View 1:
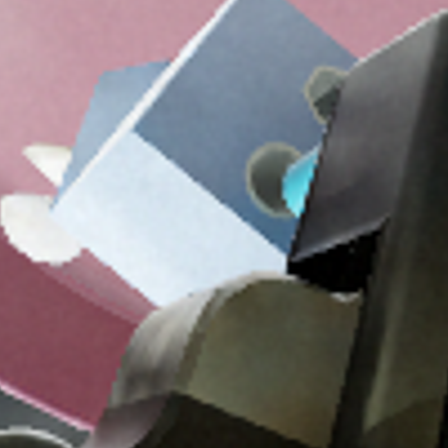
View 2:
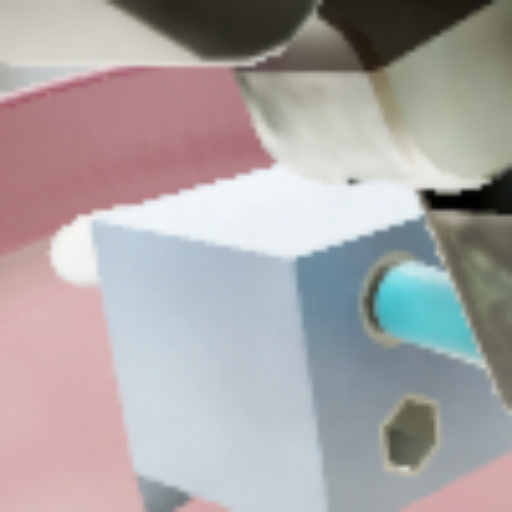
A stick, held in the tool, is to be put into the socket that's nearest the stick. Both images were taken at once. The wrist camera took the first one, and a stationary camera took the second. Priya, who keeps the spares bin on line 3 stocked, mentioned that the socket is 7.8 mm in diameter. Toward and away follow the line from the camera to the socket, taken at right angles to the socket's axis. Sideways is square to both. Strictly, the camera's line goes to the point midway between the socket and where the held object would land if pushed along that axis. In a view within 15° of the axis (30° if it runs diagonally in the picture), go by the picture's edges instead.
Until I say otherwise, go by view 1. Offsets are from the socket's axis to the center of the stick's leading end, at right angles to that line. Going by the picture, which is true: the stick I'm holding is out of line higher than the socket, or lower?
lower

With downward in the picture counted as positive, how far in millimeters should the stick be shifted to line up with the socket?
-3.0 mm

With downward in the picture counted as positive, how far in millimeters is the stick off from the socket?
+3.0 mm
